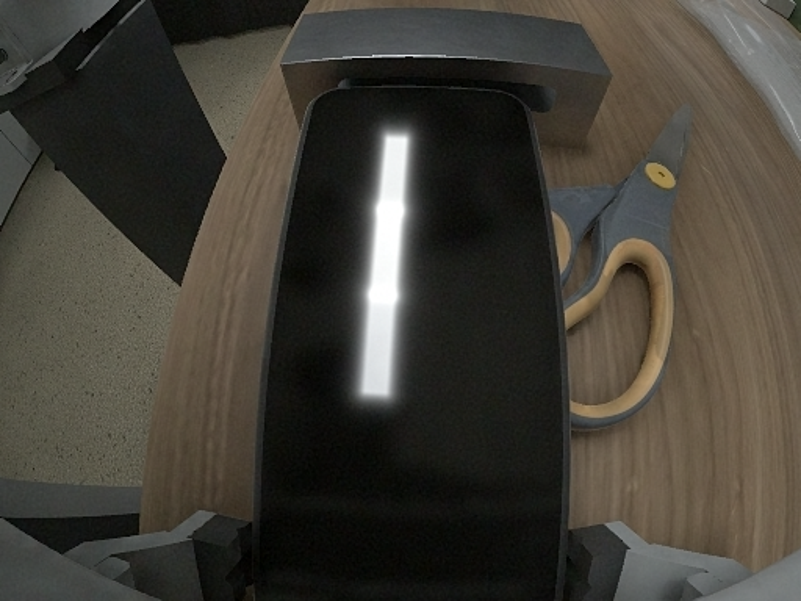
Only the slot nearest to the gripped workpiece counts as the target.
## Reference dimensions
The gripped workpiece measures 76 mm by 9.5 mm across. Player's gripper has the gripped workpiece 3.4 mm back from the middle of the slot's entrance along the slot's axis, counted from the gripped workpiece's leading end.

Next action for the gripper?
Swing the gripped workpiece's rear end 4.6° towards the camera, pivoting on its leading end. Shift the gripped workpiece 10.4 mm right and 2.9 mm away from the camera. Then slide it straight in.
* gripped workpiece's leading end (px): (419, 92)
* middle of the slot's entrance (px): (448, 92)
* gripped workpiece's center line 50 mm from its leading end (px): (418, 210)
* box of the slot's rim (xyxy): [339, 77, 555, 111]
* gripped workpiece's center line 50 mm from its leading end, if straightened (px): (418, 202)
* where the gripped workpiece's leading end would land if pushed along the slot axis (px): (419, 86)
